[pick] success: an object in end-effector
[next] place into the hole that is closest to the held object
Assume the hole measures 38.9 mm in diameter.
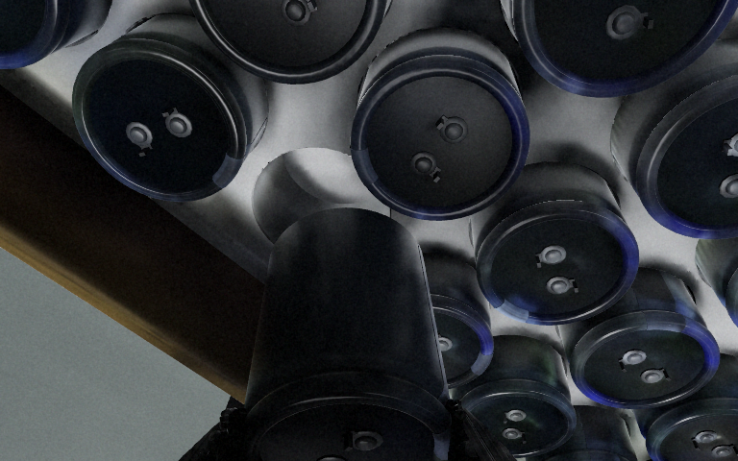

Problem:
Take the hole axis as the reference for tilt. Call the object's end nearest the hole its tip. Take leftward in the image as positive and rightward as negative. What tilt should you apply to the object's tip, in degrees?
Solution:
-8°

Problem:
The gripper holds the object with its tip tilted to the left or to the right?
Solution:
The tip is tilted to the left.

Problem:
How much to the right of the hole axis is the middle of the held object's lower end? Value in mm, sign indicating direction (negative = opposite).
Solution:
10.6

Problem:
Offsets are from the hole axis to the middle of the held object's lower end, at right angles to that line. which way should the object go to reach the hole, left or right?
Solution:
left

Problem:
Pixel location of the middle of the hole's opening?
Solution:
(320, 211)

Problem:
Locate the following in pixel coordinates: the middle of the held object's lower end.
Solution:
(346, 267)

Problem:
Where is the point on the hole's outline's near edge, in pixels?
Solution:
(335, 151)

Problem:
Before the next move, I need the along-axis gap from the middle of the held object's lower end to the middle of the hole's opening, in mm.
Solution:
21.5 mm

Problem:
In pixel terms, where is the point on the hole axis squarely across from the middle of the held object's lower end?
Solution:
(305, 258)

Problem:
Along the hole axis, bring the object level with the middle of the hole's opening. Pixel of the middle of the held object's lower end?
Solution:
(357, 218)
